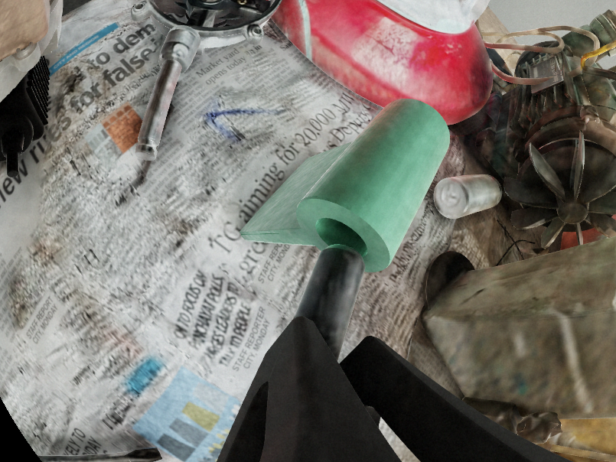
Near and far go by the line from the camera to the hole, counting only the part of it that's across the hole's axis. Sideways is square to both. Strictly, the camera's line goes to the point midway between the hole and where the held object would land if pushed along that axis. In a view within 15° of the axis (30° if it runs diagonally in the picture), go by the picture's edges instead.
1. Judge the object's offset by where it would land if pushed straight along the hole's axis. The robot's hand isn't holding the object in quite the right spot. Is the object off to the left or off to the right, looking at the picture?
It's off to the right.

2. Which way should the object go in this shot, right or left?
It should go left.

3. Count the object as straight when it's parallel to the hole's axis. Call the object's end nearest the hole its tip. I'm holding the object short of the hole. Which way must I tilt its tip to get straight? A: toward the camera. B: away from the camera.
A

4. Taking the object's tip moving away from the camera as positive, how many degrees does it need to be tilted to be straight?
-8°

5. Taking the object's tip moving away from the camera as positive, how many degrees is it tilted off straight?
8°

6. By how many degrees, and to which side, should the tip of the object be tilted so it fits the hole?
11° to the right

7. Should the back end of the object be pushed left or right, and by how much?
Left, 11°

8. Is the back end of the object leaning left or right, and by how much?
Right, 11°

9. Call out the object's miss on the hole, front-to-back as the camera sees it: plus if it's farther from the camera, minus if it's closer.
+4.5 mm

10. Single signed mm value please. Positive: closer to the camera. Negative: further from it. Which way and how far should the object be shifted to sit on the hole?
4.5
